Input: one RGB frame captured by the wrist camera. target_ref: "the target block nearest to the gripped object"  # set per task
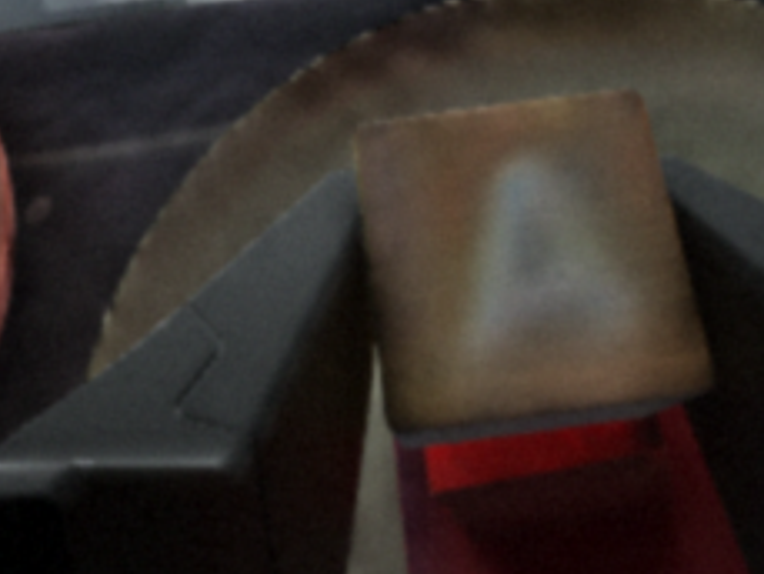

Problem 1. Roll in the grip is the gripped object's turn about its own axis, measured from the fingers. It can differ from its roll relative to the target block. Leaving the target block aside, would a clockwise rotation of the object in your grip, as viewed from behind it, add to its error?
No
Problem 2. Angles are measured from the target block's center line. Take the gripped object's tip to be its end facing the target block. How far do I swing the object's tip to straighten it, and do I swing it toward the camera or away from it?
16°, toward the camera
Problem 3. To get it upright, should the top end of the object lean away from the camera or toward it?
away
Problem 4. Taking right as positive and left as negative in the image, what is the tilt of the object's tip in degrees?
-7°
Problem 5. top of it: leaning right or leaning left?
right
